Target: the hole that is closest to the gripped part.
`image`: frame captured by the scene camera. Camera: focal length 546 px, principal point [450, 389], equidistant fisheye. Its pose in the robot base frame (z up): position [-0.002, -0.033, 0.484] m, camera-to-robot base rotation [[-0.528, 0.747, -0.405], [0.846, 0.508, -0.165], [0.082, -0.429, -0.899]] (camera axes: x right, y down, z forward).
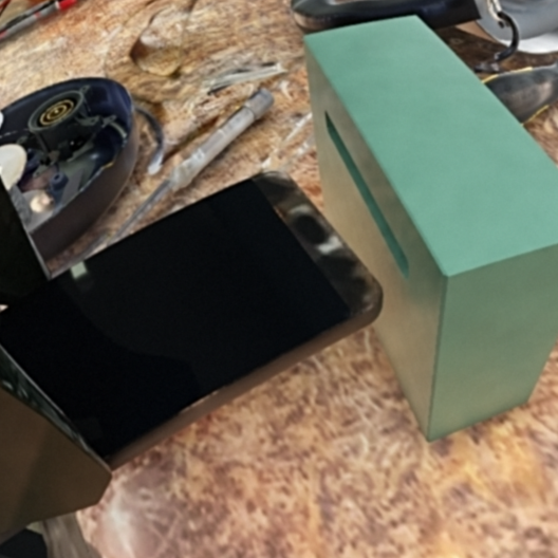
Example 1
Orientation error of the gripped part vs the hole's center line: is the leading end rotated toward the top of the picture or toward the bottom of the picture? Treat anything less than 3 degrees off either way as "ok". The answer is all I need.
up
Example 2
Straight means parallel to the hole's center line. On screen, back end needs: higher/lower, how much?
Higher, 6°
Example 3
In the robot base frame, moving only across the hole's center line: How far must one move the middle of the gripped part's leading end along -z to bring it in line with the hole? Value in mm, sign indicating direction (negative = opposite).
-15
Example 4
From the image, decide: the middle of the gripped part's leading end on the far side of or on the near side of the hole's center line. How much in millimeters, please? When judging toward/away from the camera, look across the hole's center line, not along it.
far side, 11 mm
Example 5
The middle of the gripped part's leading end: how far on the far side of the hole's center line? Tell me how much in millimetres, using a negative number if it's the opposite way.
+11
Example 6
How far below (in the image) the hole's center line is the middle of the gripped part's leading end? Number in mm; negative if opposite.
+11
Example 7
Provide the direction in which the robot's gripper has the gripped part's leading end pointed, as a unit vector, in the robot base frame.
[-0.93, 0.37, -0.05]
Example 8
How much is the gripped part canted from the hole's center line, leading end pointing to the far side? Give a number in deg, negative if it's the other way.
+10
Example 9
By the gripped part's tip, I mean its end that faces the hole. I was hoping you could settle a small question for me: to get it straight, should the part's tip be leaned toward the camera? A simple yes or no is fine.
Yes
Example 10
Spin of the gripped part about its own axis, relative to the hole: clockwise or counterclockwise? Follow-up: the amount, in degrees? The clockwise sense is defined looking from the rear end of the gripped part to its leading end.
counterclockwise, 1 degree
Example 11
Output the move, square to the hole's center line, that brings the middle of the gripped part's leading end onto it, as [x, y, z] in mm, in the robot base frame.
[-0.1, -0.2, 15.0]
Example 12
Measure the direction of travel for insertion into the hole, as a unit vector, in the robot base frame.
[-0.84, 0.55, 0.00]
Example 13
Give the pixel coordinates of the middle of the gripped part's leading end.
[331, 229]
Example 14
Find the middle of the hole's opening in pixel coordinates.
[360, 184]
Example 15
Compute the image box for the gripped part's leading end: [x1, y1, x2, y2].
[285, 170, 386, 301]
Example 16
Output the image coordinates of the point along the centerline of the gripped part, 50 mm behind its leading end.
[182, 303]
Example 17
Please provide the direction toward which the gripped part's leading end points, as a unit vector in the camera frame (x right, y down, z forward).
[0.80, -0.49, 0.36]
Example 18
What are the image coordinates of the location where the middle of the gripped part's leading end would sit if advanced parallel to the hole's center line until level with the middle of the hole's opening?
[363, 219]
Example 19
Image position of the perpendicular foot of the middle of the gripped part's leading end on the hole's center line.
[326, 194]
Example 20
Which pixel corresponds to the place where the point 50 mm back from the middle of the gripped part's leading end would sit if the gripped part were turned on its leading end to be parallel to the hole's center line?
[176, 284]
